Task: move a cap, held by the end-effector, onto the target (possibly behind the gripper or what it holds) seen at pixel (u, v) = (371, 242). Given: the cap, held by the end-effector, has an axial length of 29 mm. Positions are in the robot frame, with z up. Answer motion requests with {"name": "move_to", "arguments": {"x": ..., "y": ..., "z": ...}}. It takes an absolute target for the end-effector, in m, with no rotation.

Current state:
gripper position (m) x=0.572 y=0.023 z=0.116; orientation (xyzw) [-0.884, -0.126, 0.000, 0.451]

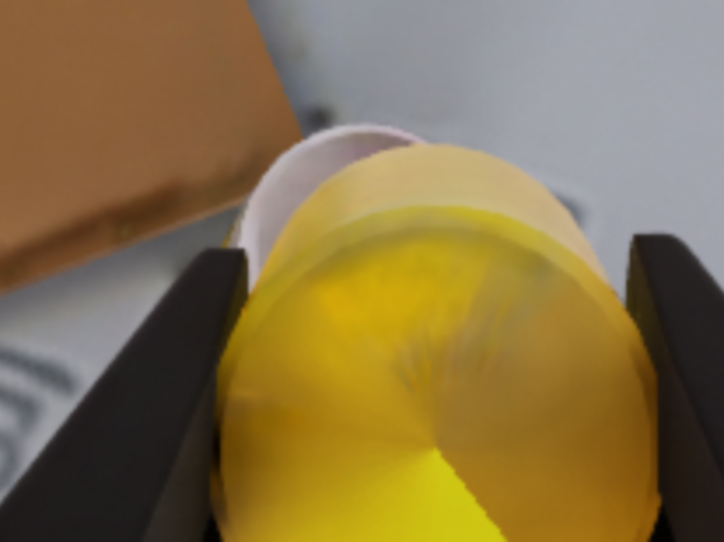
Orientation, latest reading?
[-0.884, -0.126, 0.000, 0.451]
